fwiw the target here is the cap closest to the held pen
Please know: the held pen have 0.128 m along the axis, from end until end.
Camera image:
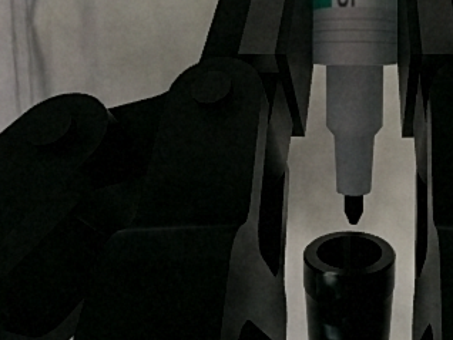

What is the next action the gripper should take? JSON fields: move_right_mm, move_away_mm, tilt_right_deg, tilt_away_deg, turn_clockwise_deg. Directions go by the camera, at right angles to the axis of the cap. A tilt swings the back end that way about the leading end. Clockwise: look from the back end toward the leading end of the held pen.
{"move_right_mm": -0.7, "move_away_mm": -9.7, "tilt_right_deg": 0, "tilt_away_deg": -6, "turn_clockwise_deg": 0}

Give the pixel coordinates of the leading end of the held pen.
(353, 223)

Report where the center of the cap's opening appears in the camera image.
(349, 251)

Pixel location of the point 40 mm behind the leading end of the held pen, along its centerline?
(354, 20)

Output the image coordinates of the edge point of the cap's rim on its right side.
(382, 251)

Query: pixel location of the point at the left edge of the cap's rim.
(316, 251)

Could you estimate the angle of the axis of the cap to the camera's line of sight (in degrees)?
62°

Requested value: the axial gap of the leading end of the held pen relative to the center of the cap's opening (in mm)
0.6 mm

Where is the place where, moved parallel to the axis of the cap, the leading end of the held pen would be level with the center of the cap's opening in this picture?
(353, 226)

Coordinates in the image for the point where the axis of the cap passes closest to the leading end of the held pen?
(349, 248)

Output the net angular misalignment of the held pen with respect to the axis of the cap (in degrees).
6°
